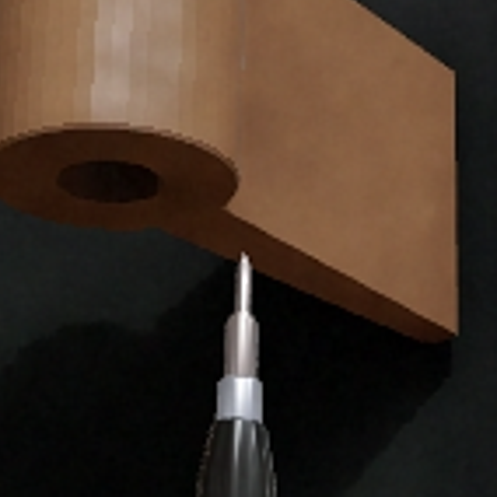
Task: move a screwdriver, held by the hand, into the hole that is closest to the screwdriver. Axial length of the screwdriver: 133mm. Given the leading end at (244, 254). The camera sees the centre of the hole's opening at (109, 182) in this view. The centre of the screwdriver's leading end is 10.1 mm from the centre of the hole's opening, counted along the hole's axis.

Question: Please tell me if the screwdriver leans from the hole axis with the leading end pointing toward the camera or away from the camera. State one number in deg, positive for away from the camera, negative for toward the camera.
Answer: -1
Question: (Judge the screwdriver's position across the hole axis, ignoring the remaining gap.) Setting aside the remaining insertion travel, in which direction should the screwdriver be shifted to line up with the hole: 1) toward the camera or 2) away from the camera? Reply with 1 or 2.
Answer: 2
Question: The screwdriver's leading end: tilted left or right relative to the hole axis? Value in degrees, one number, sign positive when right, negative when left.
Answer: 0
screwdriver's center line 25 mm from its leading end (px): (237, 449)
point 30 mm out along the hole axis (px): (98, 408)
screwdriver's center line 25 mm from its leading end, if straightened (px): (239, 448)
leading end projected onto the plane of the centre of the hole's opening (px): (246, 179)
